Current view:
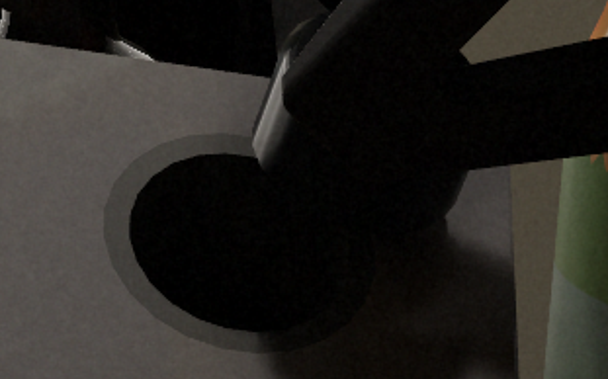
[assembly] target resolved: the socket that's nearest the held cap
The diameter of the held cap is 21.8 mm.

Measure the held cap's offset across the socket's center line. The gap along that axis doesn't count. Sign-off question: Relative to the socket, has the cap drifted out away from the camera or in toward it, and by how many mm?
Out away from the camera, 10.7 mm
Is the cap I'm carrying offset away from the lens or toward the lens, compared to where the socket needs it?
It's offset away from the lens.
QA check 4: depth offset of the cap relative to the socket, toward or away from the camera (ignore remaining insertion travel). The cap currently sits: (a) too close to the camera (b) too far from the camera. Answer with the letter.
b
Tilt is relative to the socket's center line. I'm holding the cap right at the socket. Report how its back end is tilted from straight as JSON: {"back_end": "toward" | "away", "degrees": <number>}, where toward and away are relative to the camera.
{"back_end": "away", "degrees": 9}
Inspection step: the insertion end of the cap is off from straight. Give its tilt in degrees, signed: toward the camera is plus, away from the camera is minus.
9°
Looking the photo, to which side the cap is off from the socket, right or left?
Right
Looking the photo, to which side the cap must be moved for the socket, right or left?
Left
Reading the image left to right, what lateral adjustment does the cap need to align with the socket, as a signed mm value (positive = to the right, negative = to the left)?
-8.2 mm
